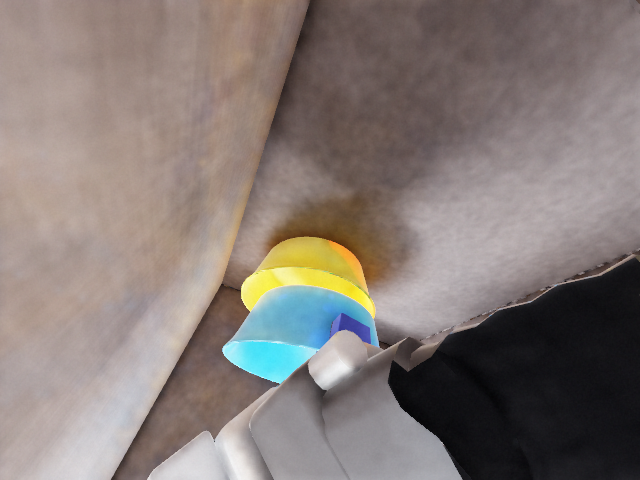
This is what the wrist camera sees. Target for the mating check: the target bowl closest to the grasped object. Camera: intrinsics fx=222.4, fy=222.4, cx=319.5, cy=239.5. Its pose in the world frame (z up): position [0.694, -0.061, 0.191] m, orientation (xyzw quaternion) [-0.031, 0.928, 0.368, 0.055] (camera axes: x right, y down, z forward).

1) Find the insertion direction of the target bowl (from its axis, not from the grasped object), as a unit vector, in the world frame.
[0.00, 0.00, -1.00]
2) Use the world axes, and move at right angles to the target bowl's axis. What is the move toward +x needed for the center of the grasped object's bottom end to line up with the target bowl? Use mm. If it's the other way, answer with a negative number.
9
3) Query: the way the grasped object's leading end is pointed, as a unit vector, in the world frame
[-0.05, -0.06, -1.00]
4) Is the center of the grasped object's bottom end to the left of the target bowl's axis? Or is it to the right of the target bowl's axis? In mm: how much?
right, 8 mm
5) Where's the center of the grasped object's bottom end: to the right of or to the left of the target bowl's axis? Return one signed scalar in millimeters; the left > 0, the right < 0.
-8
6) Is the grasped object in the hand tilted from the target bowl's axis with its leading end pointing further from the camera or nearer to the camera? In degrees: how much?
nearer, 4°
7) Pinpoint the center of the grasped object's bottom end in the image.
(315, 314)
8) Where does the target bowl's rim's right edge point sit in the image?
(370, 319)
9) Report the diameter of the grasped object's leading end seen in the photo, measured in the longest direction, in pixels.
111 px
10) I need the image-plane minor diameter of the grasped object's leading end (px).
50 px
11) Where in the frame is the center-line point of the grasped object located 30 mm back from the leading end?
(308, 351)
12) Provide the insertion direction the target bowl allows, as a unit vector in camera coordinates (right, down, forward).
[0.13, -0.68, 0.72]
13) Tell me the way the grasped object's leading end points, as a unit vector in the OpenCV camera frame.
[0.18, -0.71, 0.68]
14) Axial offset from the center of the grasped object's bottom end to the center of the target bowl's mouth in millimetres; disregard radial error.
6 mm
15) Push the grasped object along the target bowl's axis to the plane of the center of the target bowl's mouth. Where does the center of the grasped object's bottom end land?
(316, 307)
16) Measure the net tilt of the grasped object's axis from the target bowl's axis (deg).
4°
